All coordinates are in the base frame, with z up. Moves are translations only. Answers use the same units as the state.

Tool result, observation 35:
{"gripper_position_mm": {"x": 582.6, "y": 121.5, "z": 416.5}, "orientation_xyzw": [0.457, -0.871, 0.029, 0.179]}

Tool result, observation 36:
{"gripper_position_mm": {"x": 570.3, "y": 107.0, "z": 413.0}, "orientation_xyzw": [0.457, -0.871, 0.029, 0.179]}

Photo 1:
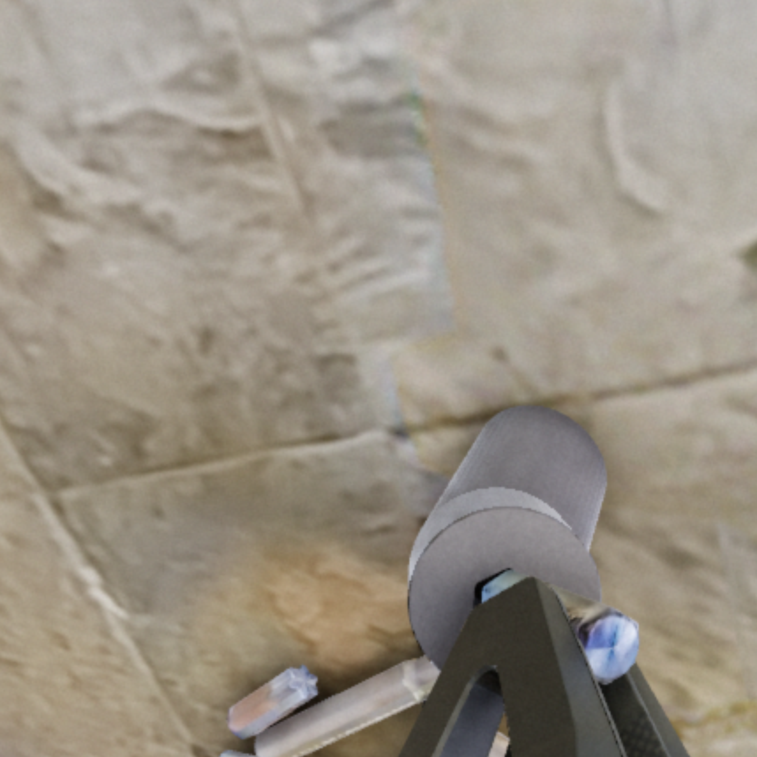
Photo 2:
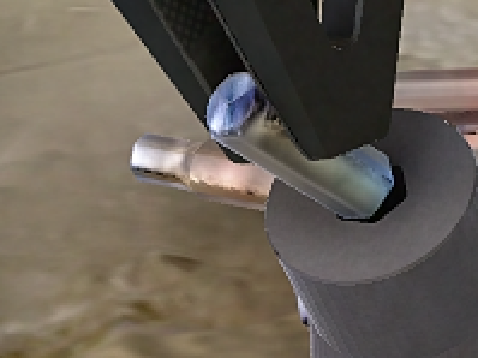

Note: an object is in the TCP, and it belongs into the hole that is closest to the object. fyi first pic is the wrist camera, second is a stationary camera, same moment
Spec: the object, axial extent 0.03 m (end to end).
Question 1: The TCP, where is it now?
{"x": 570.3, "y": 107.0, "z": 413.0}
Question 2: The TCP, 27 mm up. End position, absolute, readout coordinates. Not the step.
{"x": 570.3, "y": 107.0, "z": 440.0}
